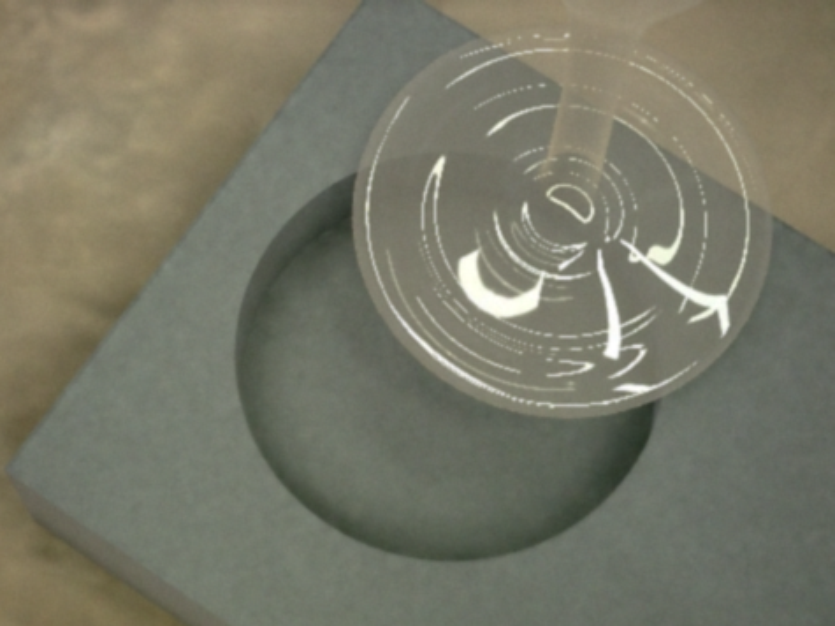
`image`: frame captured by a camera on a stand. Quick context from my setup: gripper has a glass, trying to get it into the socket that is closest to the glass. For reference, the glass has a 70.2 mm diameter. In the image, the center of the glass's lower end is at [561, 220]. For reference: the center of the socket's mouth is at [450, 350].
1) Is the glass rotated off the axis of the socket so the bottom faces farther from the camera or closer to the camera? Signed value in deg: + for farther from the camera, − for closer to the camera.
1
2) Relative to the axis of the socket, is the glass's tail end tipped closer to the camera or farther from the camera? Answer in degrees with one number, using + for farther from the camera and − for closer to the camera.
-1
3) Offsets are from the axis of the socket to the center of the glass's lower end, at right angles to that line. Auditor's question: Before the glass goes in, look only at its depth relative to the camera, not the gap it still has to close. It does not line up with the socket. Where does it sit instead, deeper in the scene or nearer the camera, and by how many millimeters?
Deeper in the scene, 24.4 mm
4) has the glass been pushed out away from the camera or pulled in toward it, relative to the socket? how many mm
pushed out away from the camera, 24.4 mm
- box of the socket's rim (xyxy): [235, 152, 666, 561]
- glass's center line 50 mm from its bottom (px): [590, 98]
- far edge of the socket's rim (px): [475, 153]
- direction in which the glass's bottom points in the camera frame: [-0.02, 0.31, 0.95]
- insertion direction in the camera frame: [0.01, 0.32, 0.95]
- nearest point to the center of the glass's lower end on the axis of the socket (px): [450, 345]
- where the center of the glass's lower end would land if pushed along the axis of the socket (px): [560, 226]
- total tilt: 2°
